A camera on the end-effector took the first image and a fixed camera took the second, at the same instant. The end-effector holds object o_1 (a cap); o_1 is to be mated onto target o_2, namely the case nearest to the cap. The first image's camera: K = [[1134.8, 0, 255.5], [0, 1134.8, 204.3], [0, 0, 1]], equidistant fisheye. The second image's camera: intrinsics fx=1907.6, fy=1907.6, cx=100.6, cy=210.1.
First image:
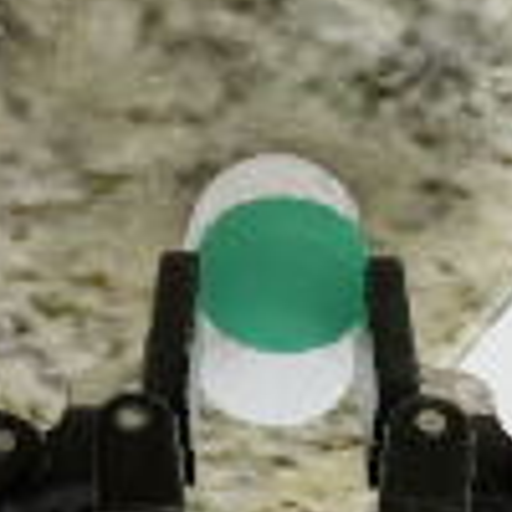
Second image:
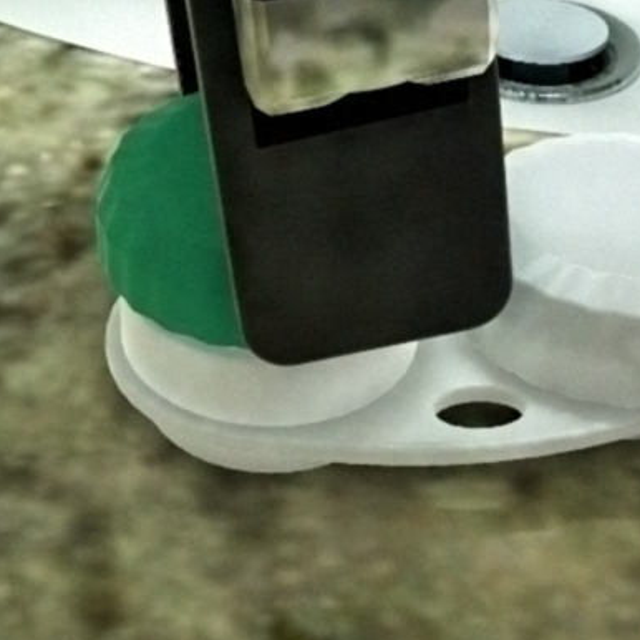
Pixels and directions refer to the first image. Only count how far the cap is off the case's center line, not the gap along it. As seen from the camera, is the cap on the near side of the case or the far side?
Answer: far
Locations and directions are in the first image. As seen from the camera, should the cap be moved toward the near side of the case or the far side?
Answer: near
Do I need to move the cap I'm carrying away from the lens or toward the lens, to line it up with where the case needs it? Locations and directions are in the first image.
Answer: I need to move it toward the lens.
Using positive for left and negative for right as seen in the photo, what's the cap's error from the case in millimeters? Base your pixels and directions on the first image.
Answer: -2.1 mm
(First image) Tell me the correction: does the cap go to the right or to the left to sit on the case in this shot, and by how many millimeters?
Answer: To the left, 2.1 millimeters
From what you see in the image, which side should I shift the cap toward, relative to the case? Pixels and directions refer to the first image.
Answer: The left
